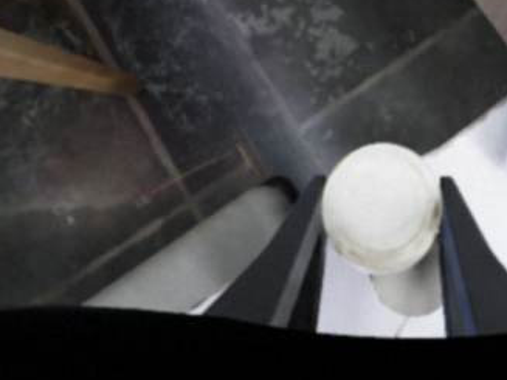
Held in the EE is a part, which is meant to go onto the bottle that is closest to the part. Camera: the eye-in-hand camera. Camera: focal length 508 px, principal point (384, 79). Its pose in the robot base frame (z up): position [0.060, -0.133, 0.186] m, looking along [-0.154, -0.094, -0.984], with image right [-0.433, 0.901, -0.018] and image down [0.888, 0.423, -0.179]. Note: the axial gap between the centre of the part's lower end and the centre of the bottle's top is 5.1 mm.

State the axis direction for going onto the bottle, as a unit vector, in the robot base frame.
[0.00, 0.00, -1.00]
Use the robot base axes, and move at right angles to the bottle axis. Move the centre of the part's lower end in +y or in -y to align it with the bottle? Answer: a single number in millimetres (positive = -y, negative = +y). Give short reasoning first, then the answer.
Move right ≈ 8.8 mm, along [-0.43, 0.90, 0.00]
Move down in the image ≈ 16.0 mm, along [0.90, 0.43, 0.00]
y: 8.8 × 0.9 + 16.0 × 0.43 = 14.8 mm
=> -14.8
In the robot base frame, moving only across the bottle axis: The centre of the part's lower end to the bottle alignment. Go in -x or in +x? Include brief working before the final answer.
Move right ≈ 8.8 mm, along [-0.43, 0.90, 0.00]
Move down in the image ≈ 16.0 mm, along [0.90, 0.43, 0.00]
x: 8.8 × -0.43 + 16.0 × 0.9 = 10.6 mm
=> +x
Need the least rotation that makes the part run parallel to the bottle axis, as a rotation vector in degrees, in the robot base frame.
[-7, 14, 0]
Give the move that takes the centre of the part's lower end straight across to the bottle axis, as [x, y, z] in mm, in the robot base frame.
[10.6, 14.9, 0.0]
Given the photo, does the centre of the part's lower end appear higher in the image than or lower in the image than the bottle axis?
higher
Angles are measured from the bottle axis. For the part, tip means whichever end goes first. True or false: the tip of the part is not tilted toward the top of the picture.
True
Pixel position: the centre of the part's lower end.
(382, 212)
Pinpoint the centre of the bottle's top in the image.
(414, 270)
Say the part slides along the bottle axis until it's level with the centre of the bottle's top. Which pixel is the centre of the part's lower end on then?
(383, 211)
